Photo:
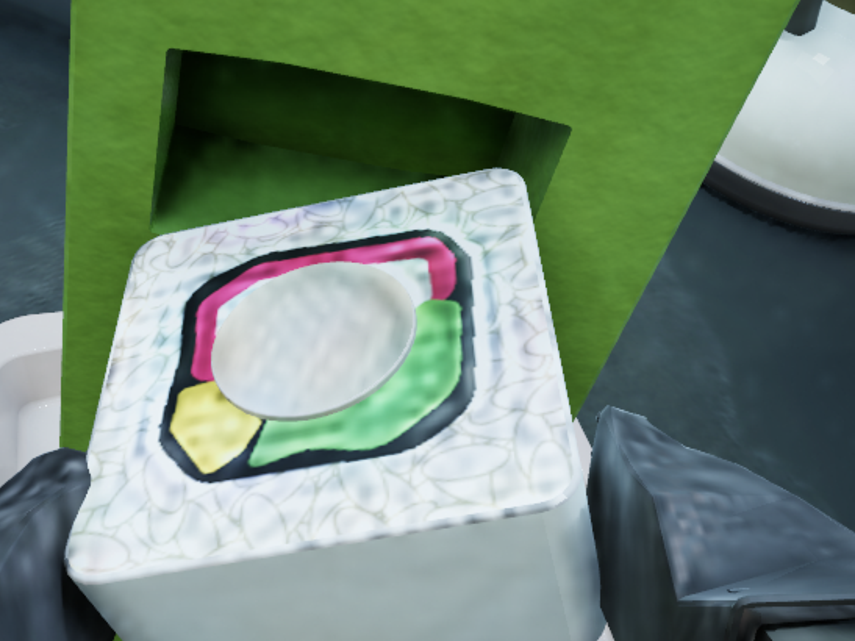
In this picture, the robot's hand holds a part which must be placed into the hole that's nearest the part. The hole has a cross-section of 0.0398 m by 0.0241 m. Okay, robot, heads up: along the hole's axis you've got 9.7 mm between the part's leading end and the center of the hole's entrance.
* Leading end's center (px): [351, 277]
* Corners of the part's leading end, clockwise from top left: [140, 236], [515, 161], [544, 314], [212, 375]
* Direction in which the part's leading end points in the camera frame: [-0.04, -0.68, 0.73]
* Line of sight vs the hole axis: 37°
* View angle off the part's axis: 42°
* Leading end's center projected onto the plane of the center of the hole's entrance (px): [352, 216]

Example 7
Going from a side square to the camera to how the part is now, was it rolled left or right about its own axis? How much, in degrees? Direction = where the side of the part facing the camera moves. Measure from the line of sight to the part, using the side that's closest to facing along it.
Left, 15°

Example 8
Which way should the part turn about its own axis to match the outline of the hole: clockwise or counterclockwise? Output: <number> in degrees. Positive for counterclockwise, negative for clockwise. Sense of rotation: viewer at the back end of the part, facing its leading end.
-26

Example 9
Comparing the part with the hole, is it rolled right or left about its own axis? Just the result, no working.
Left

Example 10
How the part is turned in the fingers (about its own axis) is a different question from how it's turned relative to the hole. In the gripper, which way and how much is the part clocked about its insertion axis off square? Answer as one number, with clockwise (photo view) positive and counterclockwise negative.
-11°

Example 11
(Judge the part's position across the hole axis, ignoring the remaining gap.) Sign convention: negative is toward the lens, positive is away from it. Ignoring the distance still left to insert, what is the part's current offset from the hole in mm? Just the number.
4.6

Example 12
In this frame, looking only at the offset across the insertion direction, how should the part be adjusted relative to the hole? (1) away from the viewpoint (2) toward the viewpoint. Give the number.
2
